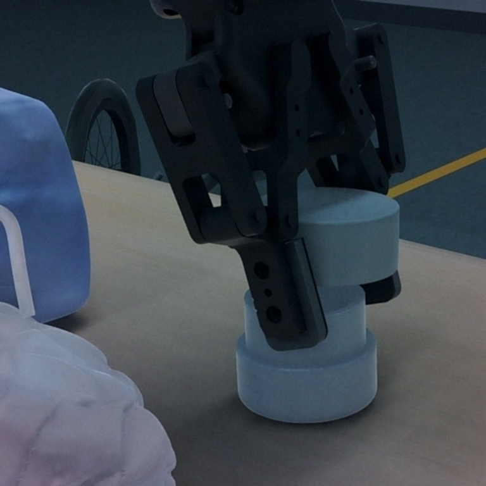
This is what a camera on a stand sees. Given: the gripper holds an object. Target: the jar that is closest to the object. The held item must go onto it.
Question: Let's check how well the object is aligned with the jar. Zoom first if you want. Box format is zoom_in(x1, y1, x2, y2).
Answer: zoom_in(180, 150, 470, 440)
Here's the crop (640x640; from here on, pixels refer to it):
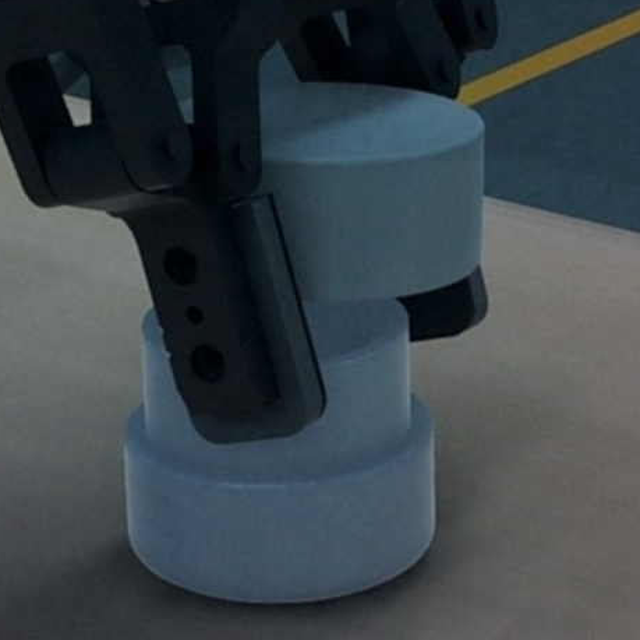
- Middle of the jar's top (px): [274, 319]
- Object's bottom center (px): [319, 253]
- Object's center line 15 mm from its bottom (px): [320, 166]
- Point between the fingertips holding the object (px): [346, 361]
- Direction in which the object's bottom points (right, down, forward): [0.01, 0.96, 0.27]
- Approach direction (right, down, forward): [0.05, 0.94, 0.33]
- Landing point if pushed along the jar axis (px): [321, 302]
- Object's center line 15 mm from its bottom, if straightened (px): [317, 167]
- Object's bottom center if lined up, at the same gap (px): [272, 270]

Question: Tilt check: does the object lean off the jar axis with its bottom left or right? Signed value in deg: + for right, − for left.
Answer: -2.1

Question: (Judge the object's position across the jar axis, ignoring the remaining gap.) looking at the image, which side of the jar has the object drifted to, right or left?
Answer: right

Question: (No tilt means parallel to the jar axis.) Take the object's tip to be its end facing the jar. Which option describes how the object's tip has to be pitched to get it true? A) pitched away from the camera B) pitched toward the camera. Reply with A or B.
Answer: A

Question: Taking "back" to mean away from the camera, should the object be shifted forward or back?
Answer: forward

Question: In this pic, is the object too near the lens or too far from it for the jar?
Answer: Too far
